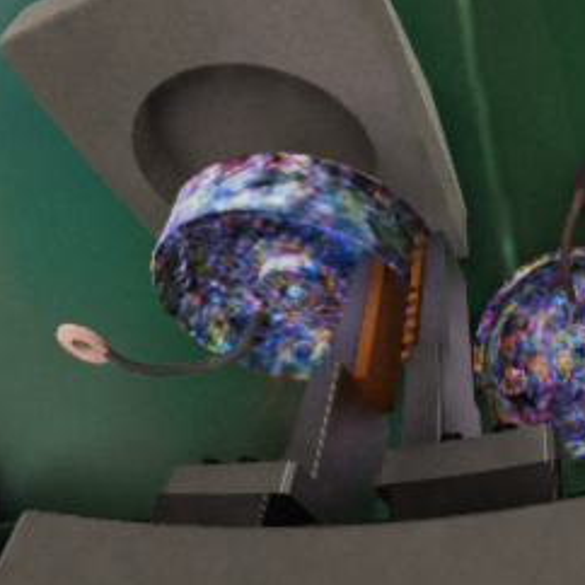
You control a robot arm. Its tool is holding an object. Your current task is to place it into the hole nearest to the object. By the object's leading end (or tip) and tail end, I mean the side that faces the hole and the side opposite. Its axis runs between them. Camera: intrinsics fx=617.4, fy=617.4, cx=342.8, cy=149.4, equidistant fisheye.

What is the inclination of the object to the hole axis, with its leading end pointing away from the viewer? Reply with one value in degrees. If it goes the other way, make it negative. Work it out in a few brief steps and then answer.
Leading end at (302, 253)
20 mm back along its center line: (287, 311)
If it were straight, that would be at (292, 315)
The difference has a component of 2.9 px toward the viewer
At about 1.95 px/mm, that's 2.9 / 1.95 = 1.5 mm
Its tail end leans asin(1.5 / 20) = 4° that way, so its leading end points away from the viewer
Answer: 4
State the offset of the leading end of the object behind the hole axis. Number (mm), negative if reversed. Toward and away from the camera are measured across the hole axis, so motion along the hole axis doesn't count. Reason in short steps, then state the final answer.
Leading end at (302, 253), hole at (251, 165)
Gap along the axis ≈ 33.8 mm
Pushed straight in, it lands at (316, 165)
Its miss has a component of 13.8 px toward the viewer
Scale that way ≈ 2.19 px/mm
Offset = 13.8 / 2.19 = 6.3 mm
Answer: -6.3
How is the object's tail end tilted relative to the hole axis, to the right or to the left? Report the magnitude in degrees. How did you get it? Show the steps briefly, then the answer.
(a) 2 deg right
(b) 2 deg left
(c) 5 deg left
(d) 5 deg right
Leading end at (302, 253)
20 mm back along its center line: (287, 311)
If it were straight, that would be at (292, 315)
The difference has a component of 6.5 px to the left
At about 3.94 px/mm, that's 6.5 / 3.94 = 1.6 mm
Its tail end leans asin(1.6 / 20) = 5° that way, so its leading end points to the right
Answer: c
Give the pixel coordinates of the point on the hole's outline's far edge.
(240, 238)
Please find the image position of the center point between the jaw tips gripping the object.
(412, 266)
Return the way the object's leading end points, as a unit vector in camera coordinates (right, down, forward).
[0.15, -0.62, 0.77]
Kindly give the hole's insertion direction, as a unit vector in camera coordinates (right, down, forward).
[0.08, -0.70, 0.71]
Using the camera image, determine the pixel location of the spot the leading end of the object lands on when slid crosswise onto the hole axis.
(229, 251)
